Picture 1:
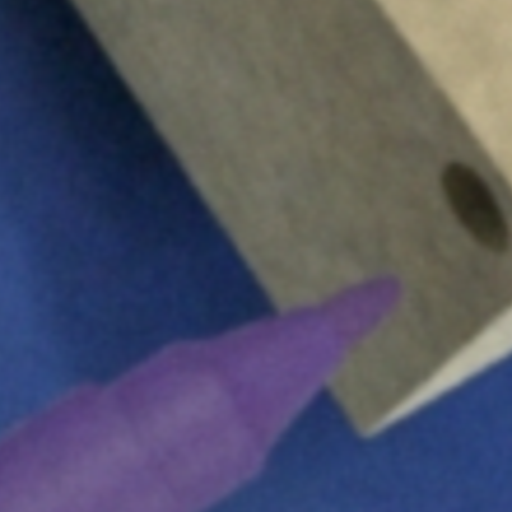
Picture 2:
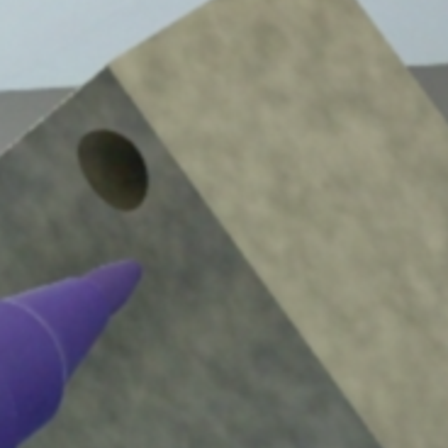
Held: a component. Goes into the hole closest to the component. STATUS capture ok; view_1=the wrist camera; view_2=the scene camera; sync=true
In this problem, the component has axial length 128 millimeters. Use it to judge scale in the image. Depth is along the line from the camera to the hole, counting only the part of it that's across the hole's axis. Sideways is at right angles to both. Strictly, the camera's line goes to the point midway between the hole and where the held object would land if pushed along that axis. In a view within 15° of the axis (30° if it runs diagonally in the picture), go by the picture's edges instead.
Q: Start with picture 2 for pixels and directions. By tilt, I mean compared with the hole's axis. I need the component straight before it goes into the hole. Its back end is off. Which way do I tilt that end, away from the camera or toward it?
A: Away from the camera.

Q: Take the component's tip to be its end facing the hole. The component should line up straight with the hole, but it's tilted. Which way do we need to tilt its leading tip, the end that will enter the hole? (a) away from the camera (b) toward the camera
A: b

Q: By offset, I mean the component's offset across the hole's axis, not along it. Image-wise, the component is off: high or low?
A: Low

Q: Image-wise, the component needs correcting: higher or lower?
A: Higher

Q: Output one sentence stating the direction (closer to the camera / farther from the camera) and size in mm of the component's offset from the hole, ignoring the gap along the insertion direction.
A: The component is 1 mm closer to the camera.

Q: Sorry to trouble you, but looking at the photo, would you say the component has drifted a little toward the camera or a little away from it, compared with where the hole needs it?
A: toward

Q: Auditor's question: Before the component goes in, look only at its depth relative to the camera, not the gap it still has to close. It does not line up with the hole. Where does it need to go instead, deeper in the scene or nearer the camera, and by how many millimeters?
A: Deeper in the scene, 1 mm
